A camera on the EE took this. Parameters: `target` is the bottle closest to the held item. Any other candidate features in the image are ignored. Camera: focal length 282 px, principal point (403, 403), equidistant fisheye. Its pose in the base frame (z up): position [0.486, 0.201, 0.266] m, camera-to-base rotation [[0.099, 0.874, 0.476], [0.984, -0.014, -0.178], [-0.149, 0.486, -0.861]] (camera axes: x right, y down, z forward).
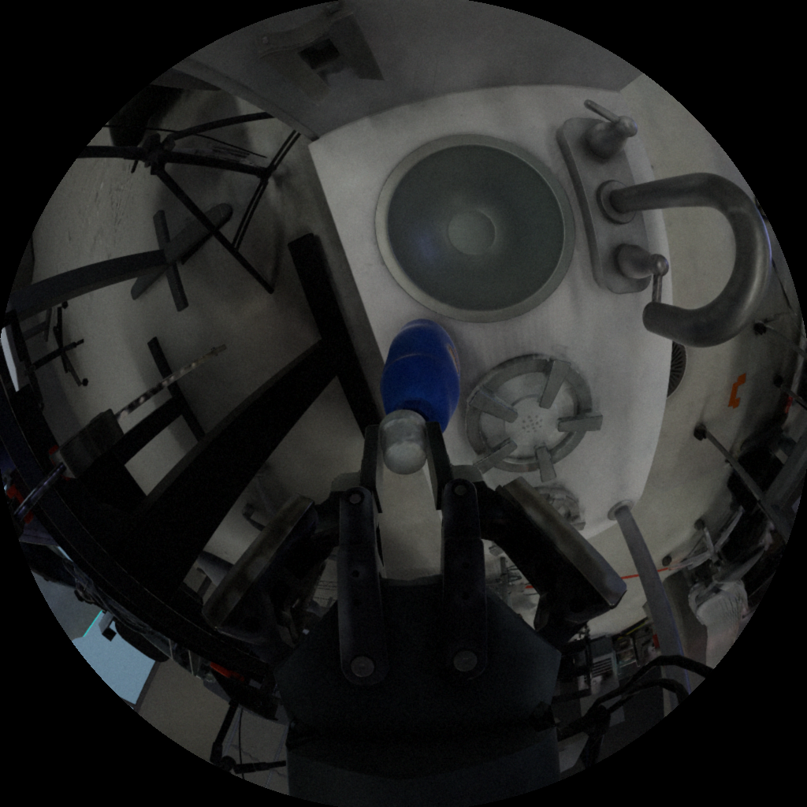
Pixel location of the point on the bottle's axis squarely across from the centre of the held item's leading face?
(409, 431)

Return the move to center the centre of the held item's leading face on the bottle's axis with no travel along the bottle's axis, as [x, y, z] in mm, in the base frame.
[0.8, 3.1, 0.0]

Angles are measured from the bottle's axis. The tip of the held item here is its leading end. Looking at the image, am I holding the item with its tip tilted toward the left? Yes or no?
Yes

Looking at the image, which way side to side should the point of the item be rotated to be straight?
Right

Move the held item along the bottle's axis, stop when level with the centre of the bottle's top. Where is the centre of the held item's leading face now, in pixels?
(405, 421)

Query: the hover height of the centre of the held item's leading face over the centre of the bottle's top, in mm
8.1 mm

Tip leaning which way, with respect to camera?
Away from the camera.

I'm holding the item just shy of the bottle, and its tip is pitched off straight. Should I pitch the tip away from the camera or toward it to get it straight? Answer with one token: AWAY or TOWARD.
TOWARD

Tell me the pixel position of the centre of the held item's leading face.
(403, 430)

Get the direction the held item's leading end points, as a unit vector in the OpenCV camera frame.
[-0.05, -0.47, 0.88]

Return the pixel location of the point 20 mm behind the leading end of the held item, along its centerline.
(405, 454)

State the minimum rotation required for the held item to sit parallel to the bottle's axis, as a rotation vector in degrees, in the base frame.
[11, 0, 0]

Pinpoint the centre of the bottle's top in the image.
(411, 422)

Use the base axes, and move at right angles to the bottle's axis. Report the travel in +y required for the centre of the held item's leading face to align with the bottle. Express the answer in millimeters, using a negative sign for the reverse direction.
3.1

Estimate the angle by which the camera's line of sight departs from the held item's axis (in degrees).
34 degrees

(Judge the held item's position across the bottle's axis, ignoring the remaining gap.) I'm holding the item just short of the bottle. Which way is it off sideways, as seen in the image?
Left.

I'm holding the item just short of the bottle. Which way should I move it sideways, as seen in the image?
Right.
